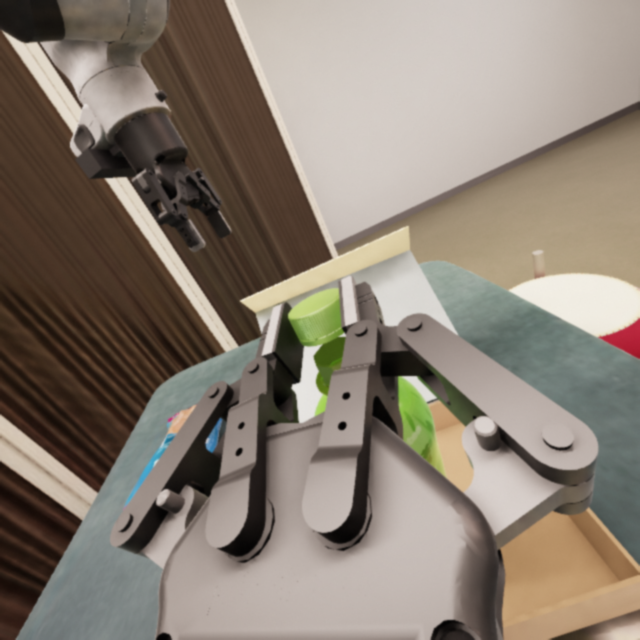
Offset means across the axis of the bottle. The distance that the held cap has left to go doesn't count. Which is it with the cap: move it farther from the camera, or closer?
Move it closer to the camera, 4.2 mm.
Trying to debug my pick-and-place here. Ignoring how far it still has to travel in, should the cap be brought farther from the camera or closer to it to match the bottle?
Closer
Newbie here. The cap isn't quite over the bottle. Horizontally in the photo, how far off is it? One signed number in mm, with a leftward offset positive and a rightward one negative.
-1.5 mm
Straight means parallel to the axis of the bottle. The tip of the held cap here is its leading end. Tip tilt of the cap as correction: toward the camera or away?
As correction, the tip should be tilted 7.2° away from the camera.
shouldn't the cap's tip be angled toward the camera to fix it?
no
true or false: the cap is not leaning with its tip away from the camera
true
